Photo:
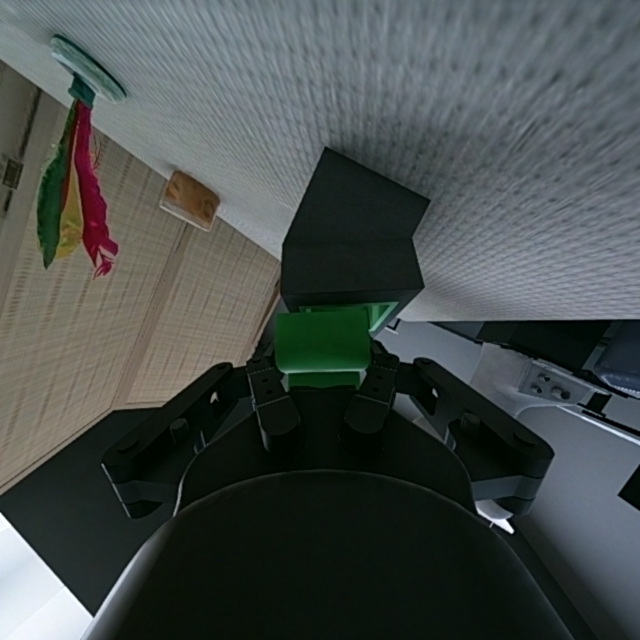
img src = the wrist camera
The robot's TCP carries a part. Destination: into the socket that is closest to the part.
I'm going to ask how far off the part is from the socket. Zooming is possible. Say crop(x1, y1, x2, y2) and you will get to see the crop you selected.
crop(190, 220, 430, 460)
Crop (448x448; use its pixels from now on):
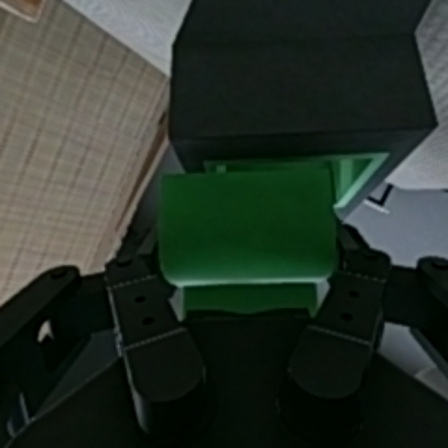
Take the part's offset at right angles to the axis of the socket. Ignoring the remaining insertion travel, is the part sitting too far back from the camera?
No.
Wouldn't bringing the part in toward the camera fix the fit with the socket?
No
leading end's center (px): [246, 198]
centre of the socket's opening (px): [287, 188]
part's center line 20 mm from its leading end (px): [247, 242]
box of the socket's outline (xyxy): [214, 158, 374, 209]
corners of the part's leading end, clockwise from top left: [159, 174], [330, 168], [306, 215], [189, 218]
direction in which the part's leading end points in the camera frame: [-0.02, -0.94, 0.35]
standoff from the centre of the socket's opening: 8.2 mm
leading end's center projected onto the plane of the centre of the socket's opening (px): [245, 181]
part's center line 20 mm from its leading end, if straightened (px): [248, 242]
